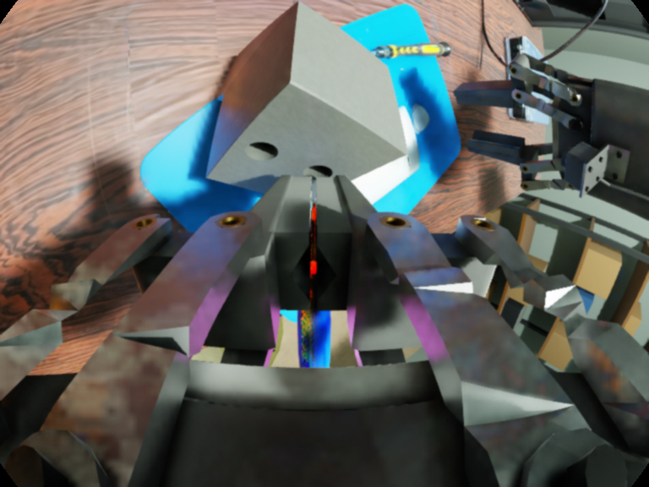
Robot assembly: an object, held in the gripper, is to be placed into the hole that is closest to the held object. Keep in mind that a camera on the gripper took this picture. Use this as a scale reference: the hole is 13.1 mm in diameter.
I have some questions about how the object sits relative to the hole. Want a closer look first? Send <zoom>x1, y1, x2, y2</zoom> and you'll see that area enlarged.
<zoom>230, 100, 410, 280</zoom>
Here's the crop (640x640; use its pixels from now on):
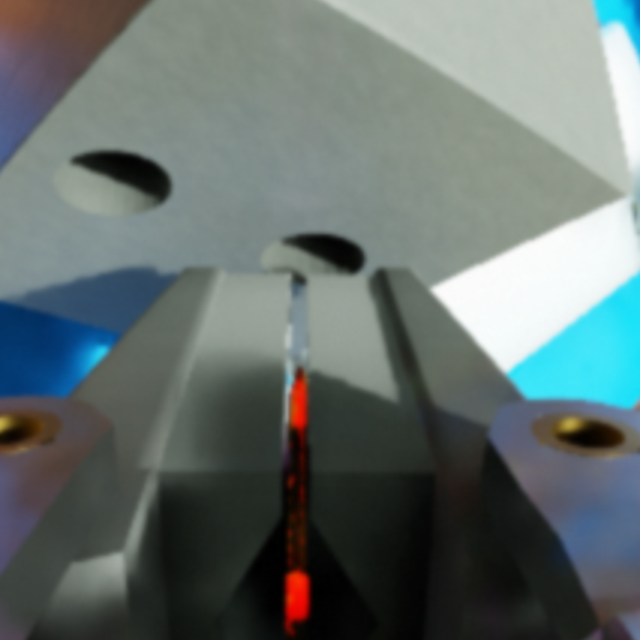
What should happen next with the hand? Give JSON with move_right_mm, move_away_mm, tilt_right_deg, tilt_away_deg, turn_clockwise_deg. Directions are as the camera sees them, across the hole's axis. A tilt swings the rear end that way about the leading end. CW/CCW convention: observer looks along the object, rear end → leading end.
{"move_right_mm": 1.8, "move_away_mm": -0.6, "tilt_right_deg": 0, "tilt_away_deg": 17, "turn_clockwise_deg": 0}
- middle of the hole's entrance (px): (313,260)
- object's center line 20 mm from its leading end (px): (299,511)
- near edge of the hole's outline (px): (313,233)
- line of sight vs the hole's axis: 61 degrees
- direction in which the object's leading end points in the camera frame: [-0.02, -0.85, 0.53]
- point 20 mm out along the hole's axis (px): (315,409)
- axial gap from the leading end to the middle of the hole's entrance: 14.6 mm
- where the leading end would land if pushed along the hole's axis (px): (299,262)
